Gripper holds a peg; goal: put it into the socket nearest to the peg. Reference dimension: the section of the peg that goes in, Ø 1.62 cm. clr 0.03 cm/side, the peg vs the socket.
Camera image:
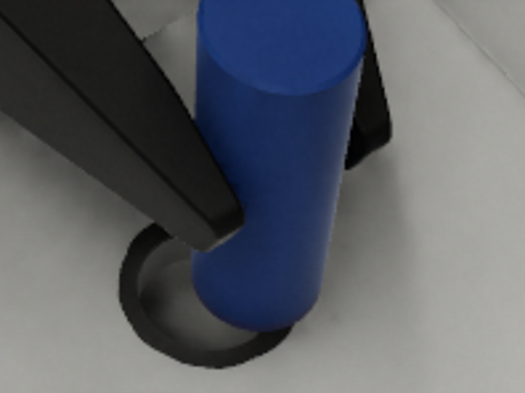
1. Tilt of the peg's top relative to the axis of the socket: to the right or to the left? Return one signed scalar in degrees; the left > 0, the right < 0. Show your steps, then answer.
Bottom at (257, 276)
30 mm back along its center line: (272, 138)
If it were straight, that would be at (281, 146)
The difference has a component of 10.4 px to the left
At about 9.53 px/mm, that's 10.4 / 9.53 = 1.1 mm
Its top leans asin(1.1 / 30) = 2° that way, so its bottom points to the right
=> 2

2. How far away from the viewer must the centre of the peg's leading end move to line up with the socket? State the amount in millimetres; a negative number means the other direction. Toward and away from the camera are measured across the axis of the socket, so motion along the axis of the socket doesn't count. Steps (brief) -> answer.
Bottom at (257, 276), socket at (208, 288)
Gap along the axis ≈ 1.4 mm
Pushed straight in, it lands at (256, 281)
Its miss has a component of 15.3 px away from the viewer
Scale that way ≈ 7.02 px/mm
Offset = 15.3 / 7.02 = 2.2 mm
=> -2.2

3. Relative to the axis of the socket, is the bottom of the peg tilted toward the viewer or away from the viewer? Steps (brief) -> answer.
If it were straight, the peg would be seen about 28° from end-on
It's seen about 30° from end-on
Its top leans 30 - 28 = 2° away from the viewer, so its bottom points toward the viewer
=> toward

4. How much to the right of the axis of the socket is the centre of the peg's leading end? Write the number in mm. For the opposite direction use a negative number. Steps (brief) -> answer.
Bottom at (257, 276), socket at (208, 288)
Gap along the axis ≈ 1.4 mm
Pushed straight in, it lands at (256, 281)
Its miss has a component of 45.8 px to the right
Scale that way ≈ 8.2 px/mm
Offset = 45.8 / 8.2 = 5.6 mm
=> 5.6

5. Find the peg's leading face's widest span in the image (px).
132 px

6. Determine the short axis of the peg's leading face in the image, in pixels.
111 px

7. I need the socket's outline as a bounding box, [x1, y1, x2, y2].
[137, 228, 277, 349]

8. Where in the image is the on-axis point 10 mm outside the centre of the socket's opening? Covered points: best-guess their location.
(213, 249)

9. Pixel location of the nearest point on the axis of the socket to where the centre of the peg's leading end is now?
(209, 283)
